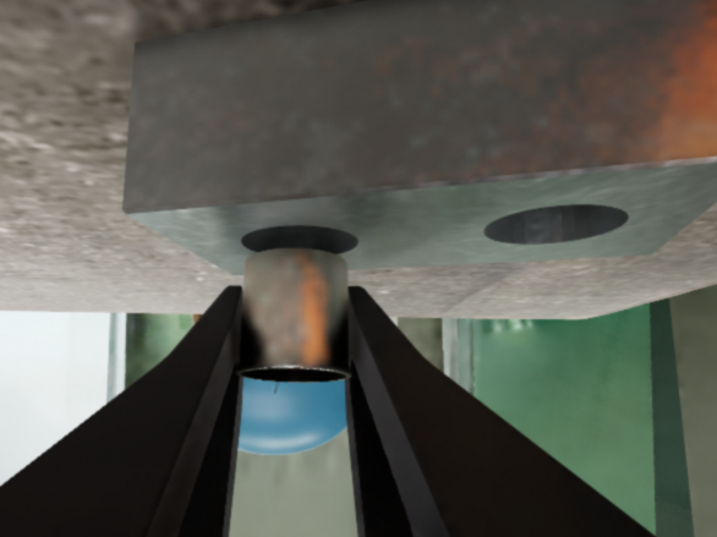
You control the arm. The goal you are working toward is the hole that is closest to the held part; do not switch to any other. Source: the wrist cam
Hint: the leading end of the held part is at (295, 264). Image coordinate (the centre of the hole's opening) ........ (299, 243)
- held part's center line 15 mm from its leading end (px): (294, 345)

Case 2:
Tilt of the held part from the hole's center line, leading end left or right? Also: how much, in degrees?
0°
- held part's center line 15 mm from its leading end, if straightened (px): (294, 346)
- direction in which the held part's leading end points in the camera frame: [0.03, -0.96, 0.27]
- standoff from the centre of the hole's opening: 3 mm

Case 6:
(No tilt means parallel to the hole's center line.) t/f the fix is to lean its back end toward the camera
false
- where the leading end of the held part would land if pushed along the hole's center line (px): (296, 247)

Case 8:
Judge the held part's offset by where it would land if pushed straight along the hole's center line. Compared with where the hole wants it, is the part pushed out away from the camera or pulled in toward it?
Pushed out

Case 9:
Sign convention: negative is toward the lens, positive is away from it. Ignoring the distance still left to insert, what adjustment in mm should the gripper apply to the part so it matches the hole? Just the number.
-3
